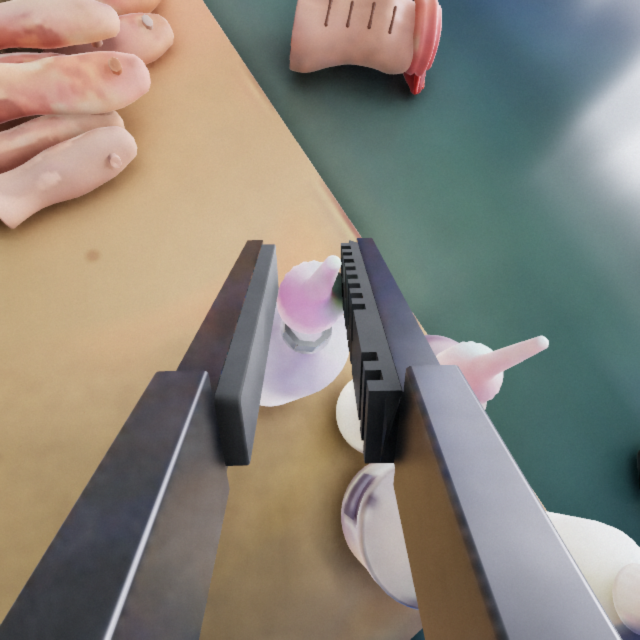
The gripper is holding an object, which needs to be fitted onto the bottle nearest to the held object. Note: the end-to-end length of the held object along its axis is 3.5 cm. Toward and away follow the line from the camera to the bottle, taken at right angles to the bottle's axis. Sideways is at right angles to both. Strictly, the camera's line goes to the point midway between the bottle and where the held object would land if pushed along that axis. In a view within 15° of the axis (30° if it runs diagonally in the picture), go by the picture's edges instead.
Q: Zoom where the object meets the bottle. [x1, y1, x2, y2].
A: [240, 170, 430, 360]
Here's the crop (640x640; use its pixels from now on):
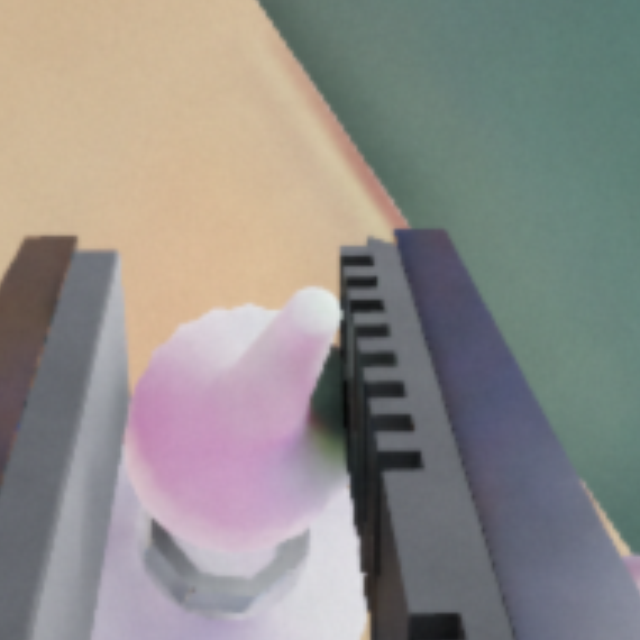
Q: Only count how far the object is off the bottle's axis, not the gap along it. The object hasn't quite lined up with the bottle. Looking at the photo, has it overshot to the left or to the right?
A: It has overshot to the left.
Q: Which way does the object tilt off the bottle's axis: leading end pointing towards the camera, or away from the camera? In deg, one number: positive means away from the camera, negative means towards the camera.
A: 7
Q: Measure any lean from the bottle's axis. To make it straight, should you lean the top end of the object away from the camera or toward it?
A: away
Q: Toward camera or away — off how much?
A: 4 mm away from the camera.
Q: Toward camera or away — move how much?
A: 4 mm toward the camera.
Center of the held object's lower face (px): (231, 446)
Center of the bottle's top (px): (230, 517)
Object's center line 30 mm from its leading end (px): (291, 335)
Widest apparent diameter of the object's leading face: 218 px
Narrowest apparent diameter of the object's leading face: 211 px
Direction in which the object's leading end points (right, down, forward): [-0.14, 0.16, 0.98]
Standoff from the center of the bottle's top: 2 mm
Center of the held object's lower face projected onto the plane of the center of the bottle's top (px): (227, 455)
